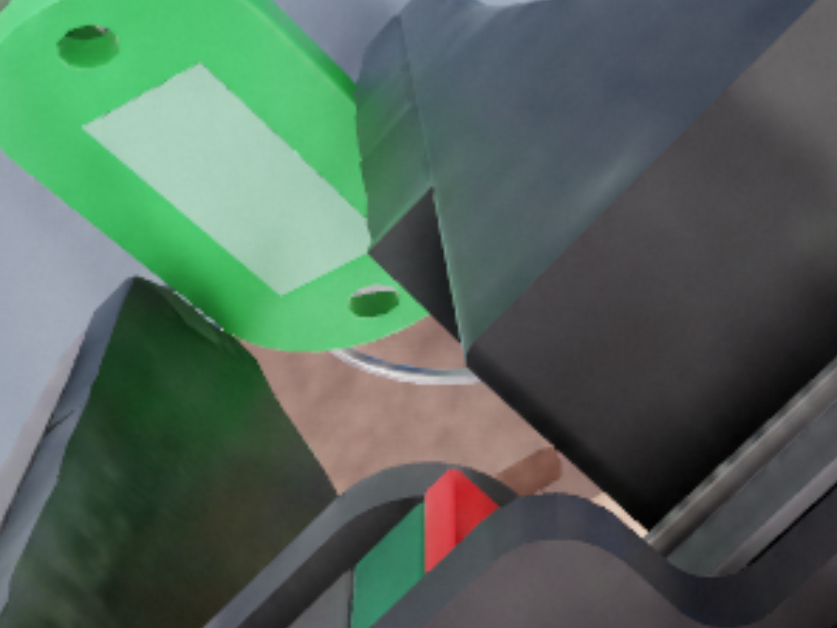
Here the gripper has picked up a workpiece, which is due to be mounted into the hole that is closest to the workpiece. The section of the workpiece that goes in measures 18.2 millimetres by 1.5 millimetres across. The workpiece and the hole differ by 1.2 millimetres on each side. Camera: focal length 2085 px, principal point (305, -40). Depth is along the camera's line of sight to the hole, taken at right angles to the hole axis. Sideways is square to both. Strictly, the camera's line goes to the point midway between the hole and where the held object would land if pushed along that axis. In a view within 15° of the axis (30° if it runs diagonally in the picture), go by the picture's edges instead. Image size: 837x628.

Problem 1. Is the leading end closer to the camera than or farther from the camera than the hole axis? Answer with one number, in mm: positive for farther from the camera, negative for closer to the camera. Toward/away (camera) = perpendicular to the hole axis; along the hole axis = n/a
-2.6
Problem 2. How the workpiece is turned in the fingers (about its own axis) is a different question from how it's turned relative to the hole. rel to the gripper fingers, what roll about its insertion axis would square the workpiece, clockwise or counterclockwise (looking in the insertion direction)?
counterclockwise
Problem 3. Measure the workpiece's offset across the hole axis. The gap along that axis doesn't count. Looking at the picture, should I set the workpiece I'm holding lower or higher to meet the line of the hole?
lower
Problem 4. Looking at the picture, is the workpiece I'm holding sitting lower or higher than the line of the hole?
higher
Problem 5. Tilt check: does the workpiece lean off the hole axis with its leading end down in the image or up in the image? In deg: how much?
1° up
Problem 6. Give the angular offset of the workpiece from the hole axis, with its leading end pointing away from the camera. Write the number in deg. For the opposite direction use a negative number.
-1
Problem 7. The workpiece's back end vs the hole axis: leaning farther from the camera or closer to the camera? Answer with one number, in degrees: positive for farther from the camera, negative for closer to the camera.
1
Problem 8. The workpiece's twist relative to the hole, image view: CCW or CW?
CW
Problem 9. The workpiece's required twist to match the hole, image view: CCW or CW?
CCW
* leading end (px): (474, 378)
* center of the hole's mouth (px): (462, 515)
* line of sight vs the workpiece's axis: 39°
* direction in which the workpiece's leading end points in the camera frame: [0.54, 0.54, 0.65]
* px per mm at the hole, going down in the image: 11.3
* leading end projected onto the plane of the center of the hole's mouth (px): (550, 445)
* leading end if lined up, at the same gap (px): (383, 452)
